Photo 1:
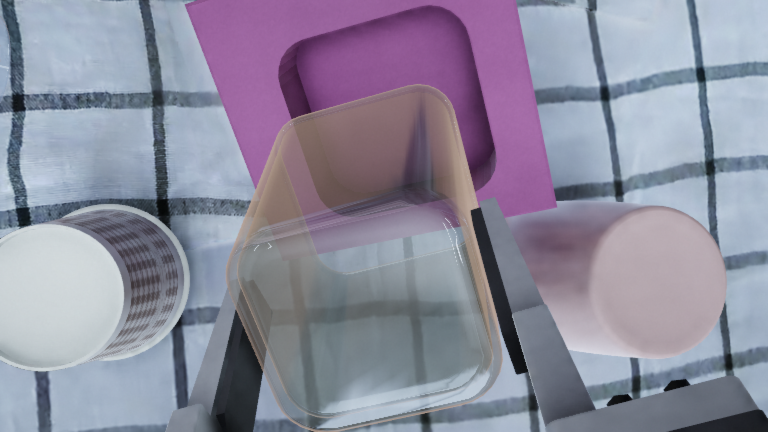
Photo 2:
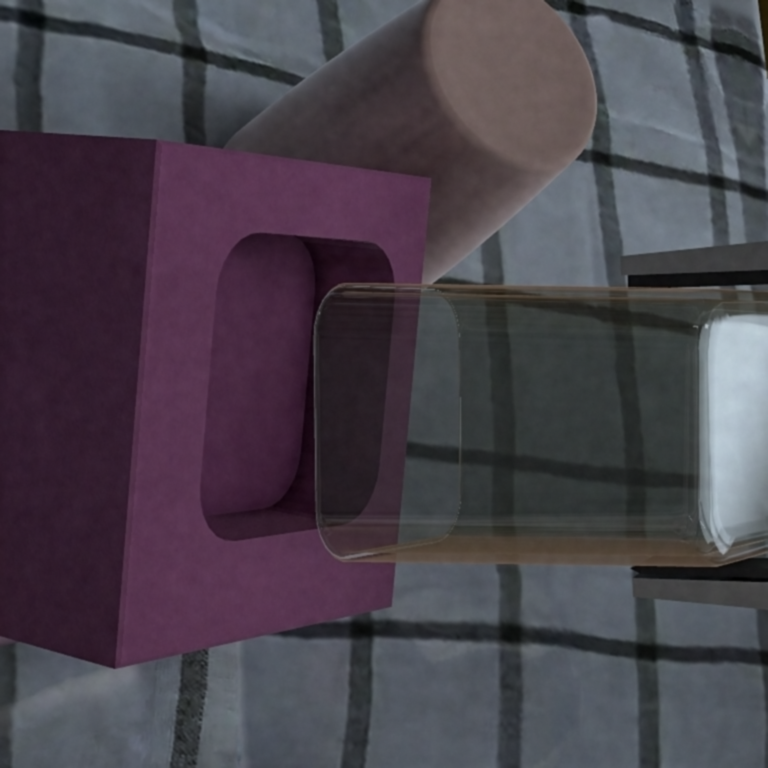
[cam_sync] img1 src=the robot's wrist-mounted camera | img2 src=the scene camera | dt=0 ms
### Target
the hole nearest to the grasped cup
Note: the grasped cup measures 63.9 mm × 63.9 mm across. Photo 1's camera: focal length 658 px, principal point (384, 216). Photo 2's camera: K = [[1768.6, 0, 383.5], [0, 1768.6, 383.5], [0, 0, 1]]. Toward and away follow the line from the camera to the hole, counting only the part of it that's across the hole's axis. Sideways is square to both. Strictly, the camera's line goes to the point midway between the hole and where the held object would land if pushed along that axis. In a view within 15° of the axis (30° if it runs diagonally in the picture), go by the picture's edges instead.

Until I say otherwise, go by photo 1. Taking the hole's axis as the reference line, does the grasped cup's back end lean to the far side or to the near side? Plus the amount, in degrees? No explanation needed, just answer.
near side, 4°
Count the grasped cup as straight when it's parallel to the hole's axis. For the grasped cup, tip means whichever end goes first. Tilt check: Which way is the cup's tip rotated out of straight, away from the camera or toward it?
The tip is rotated 4° away from the camera.
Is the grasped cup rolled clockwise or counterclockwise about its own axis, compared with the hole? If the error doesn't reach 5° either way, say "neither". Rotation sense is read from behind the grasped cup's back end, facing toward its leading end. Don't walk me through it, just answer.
neither
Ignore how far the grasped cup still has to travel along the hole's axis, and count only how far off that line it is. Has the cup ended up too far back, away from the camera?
Yes
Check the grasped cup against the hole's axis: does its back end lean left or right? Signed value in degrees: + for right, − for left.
6
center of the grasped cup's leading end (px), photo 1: (379, 186)
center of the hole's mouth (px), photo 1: (387, 119)
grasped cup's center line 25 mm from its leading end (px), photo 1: (377, 213)
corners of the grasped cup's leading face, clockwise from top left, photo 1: (264, 125), (445, 74), (487, 242), (322, 283)
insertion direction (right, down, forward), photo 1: [0.14, -0.41, 0.90]
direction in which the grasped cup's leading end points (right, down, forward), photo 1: [0.02, -0.39, 0.92]
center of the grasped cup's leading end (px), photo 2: (391, 419)
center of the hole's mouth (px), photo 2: (303, 386)
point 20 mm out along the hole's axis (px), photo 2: (374, 396)
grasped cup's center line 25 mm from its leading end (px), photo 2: (482, 420)
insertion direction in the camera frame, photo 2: [-0.82, -0.12, 0.55]
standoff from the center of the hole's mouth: 12.3 mm
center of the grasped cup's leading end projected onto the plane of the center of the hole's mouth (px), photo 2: (350, 412)
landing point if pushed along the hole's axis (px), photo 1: (384, 173)
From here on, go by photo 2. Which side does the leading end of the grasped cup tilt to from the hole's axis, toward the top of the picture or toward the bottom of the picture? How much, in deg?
down, 7°
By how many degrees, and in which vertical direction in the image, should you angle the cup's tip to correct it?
7° up
